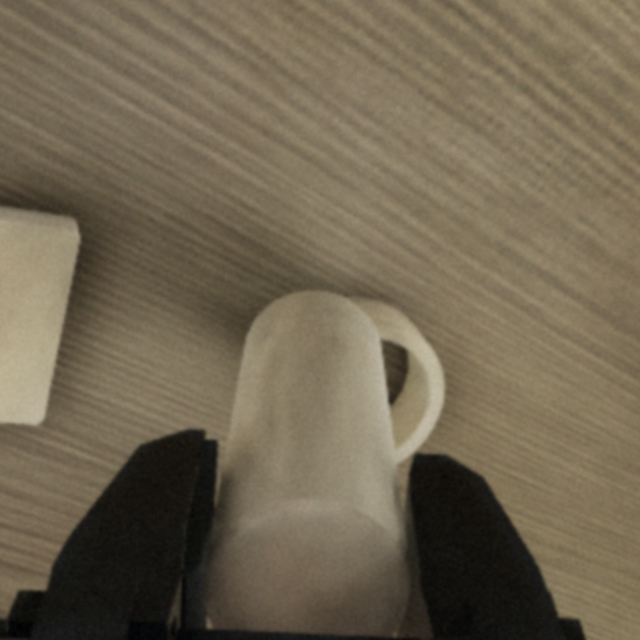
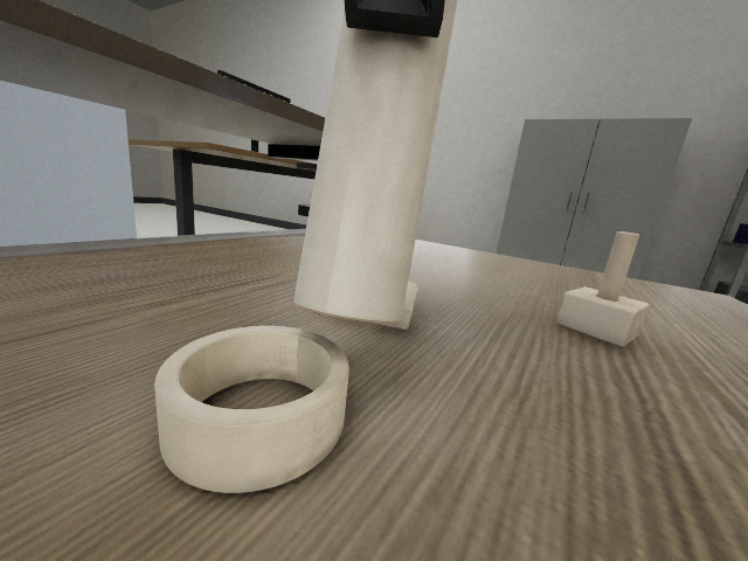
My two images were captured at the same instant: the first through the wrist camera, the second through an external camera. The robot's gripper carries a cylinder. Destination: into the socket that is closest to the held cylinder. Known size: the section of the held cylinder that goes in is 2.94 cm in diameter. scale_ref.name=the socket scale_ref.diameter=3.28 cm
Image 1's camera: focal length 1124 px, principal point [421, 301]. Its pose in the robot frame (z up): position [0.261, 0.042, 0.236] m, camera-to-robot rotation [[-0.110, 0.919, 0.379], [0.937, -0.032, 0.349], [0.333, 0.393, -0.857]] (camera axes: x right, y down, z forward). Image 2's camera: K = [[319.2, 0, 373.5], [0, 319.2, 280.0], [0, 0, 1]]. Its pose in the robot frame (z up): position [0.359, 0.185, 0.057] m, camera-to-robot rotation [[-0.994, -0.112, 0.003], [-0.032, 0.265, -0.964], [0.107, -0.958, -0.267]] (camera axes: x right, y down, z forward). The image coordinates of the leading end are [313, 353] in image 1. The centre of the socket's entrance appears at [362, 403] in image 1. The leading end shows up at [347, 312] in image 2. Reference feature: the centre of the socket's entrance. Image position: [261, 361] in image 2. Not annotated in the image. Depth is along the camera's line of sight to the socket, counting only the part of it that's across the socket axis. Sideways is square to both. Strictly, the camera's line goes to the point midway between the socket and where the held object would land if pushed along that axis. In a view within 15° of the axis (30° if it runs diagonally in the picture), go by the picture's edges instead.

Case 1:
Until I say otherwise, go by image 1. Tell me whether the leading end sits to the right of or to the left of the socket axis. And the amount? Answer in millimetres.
left, 3.7 mm
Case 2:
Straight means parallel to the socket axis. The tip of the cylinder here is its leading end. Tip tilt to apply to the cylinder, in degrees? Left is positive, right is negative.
+11°
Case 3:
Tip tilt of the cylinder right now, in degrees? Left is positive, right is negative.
-11°
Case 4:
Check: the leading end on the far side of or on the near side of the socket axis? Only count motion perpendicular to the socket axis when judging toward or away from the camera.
near side
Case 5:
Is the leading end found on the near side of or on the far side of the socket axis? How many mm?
near side, 23.3 mm
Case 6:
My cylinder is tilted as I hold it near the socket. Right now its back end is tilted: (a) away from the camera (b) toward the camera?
b
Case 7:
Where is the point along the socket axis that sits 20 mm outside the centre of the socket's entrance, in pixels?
[389, 446]
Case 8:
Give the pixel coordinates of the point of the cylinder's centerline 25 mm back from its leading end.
[312, 401]
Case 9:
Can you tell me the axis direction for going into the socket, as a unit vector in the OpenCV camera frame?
[-0.33, -0.39, 0.86]
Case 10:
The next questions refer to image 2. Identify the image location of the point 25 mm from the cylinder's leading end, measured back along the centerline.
[363, 221]
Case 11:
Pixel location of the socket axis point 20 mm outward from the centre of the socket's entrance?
[262, 279]
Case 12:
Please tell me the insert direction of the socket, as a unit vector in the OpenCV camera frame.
[-0.11, 0.96, 0.27]
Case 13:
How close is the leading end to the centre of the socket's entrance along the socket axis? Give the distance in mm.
8.5 mm
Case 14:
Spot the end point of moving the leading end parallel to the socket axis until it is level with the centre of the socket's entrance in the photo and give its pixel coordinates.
[345, 340]
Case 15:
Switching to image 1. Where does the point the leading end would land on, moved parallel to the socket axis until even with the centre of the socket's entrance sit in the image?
[303, 336]
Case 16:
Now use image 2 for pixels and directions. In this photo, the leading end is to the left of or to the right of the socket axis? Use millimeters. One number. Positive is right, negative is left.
+20.6
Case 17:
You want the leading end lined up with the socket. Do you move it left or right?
left
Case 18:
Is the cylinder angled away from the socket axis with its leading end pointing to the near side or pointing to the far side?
near side
